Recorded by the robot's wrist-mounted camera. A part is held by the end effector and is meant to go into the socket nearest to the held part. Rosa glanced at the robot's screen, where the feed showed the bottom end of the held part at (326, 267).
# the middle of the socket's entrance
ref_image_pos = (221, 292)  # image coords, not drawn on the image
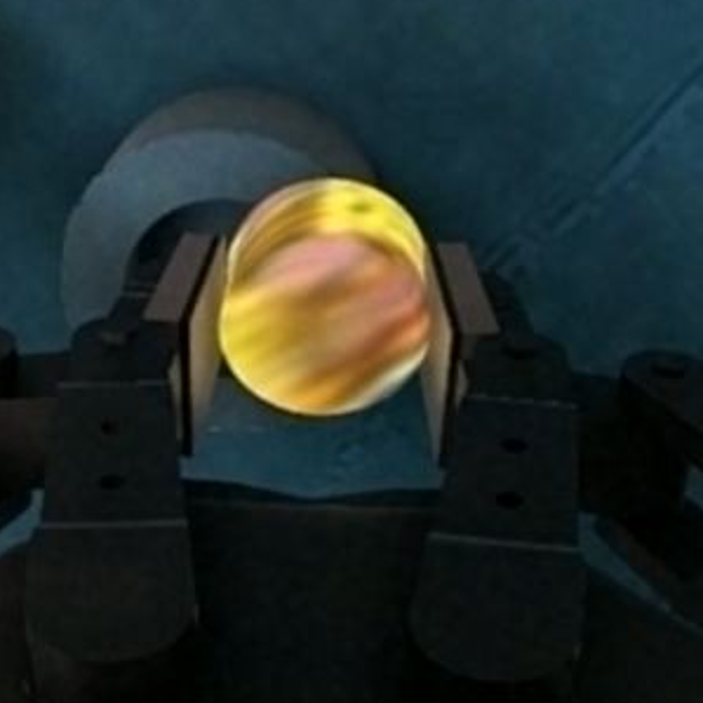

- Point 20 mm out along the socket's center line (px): (207, 340)
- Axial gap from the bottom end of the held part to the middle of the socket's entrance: 13.1 mm
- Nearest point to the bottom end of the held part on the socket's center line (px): (212, 323)
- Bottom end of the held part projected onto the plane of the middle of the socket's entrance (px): (327, 239)
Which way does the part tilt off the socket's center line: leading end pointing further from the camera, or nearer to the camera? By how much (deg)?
Nearer, 5 degrees
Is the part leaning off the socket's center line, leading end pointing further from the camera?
No
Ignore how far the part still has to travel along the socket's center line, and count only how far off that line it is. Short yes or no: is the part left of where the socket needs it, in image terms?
No
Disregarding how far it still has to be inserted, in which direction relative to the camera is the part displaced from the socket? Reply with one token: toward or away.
toward
